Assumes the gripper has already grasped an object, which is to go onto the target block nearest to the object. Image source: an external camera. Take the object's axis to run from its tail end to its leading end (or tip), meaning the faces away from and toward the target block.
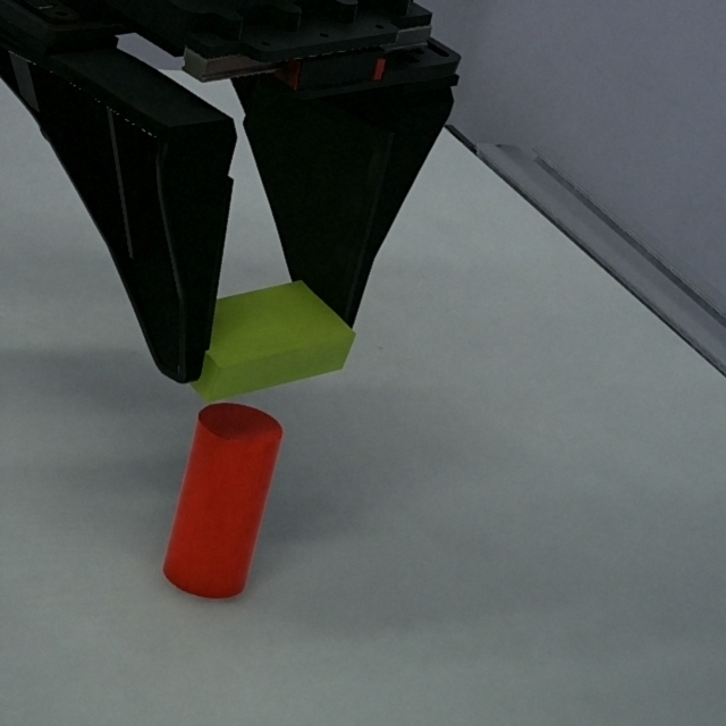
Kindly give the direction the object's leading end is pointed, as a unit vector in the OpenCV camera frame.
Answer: [-0.32, 0.77, 0.56]
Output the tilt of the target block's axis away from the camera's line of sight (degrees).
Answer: 64
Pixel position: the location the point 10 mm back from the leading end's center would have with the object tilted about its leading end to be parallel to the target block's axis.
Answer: (256, 326)
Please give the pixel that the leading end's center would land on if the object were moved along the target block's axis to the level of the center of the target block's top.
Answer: (234, 418)
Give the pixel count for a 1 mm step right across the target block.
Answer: 3.6
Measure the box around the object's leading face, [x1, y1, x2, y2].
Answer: [152, 314, 342, 404]
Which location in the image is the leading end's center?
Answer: (249, 358)
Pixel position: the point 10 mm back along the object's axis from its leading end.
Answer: (259, 330)
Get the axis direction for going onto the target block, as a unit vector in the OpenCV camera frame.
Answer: [-0.23, 0.89, 0.40]
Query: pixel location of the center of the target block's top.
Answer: (241, 422)
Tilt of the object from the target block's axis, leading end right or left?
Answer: left
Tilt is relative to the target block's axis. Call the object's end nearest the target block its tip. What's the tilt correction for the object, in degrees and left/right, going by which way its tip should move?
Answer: 6° right
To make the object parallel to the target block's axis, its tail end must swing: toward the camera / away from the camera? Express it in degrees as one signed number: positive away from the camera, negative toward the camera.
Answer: +11
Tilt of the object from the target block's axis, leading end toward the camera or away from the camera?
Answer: away
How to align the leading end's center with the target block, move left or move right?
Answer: right
